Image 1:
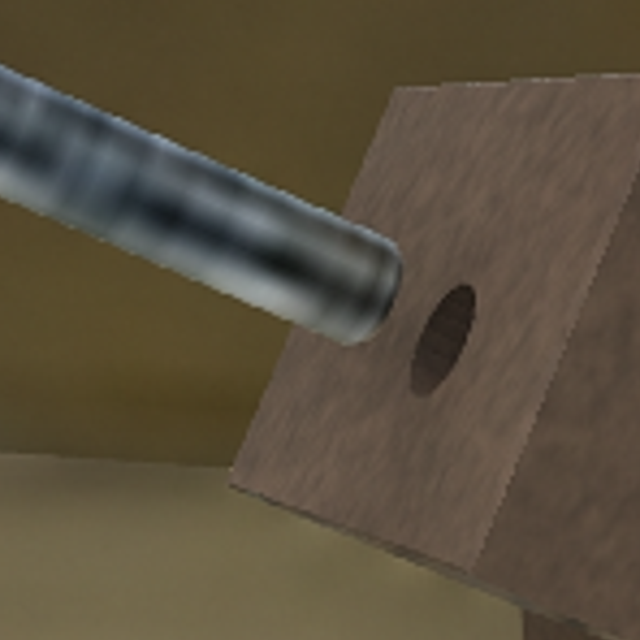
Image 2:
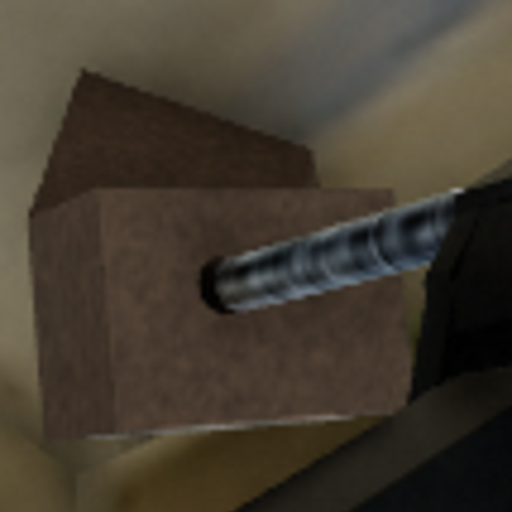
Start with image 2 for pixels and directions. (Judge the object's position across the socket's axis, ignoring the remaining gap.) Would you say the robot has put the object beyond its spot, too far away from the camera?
No

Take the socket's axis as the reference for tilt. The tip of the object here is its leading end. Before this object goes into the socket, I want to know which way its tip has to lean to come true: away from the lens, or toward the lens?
Away from the lens

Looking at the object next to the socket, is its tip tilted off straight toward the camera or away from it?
Its tip is tilted off toward the camera.
